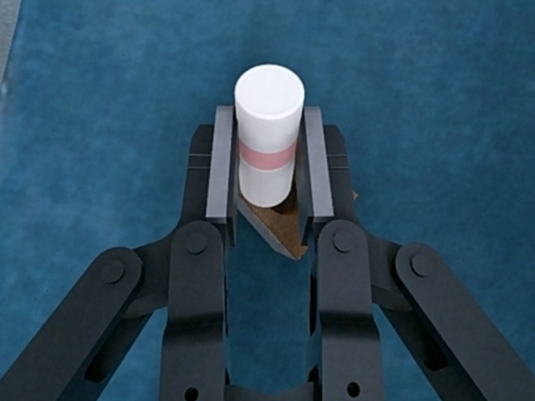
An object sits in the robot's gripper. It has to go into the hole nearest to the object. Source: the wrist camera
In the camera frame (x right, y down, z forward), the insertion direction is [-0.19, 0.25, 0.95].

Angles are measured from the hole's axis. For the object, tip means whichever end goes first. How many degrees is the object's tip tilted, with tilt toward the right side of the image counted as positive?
7°

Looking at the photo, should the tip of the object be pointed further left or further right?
It should be pointed further left.

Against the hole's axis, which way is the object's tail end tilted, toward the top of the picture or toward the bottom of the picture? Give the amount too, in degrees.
up, 22°

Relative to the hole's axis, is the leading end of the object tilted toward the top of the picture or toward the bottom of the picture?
down

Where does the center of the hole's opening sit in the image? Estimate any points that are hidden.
(289, 186)

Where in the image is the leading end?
(265, 183)

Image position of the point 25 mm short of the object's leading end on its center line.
(266, 152)

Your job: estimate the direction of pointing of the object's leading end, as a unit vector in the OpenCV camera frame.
[-0.06, 0.60, 0.80]

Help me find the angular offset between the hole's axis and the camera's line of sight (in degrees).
12°

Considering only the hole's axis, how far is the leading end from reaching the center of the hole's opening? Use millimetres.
Hard to tell from nearly end-on: probably 0 to 14 mm. A look from the side would settle it.

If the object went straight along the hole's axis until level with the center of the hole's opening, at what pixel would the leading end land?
(261, 185)

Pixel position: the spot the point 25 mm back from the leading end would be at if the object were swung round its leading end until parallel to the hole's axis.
(276, 179)

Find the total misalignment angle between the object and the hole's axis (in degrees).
23°
